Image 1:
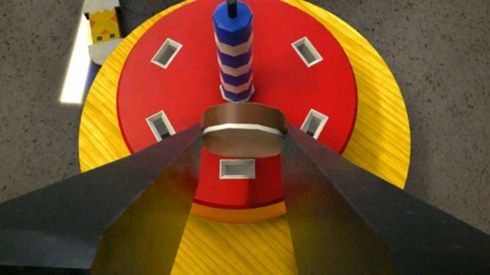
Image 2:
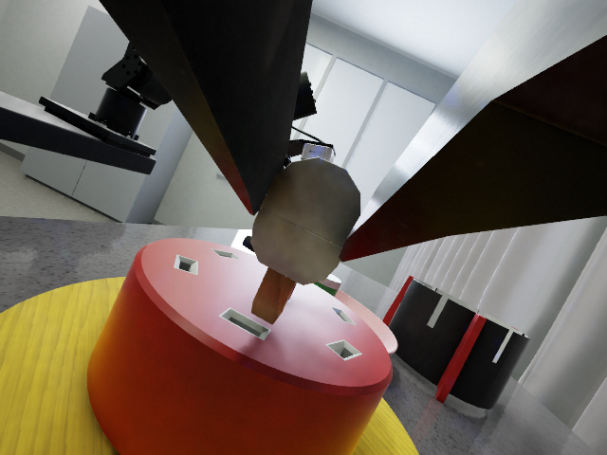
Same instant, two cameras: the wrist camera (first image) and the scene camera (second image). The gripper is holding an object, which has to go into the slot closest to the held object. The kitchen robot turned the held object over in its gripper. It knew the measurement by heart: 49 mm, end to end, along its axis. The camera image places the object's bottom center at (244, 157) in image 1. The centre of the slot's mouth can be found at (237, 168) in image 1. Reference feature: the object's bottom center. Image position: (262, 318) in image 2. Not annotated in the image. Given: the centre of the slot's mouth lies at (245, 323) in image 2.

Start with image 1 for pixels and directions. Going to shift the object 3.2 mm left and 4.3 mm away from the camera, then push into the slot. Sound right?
No. That move goes the wrong way. Tilt the object's top 4° away from the camera, pivoting on its bottom. Twist it 3° counterclockwise, as seen from its top. Shift the object 3.2 mm left and 4.3 mm towards the camera. Then slide it straight in.
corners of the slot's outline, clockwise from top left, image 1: (222, 162), (252, 161), (252, 175), (222, 176)
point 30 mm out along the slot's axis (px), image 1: (235, 142)
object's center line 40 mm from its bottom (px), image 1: (243, 125)
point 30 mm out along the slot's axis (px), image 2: (292, 227)
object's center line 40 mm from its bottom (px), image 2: (319, 195)
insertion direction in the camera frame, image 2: [-0.44, 0.90, 0.05]
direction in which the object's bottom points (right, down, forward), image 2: [-0.42, 0.90, 0.13]
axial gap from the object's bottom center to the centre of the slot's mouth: 1.6 mm
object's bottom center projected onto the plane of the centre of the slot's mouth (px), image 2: (259, 323)
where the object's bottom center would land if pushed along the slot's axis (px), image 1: (244, 158)
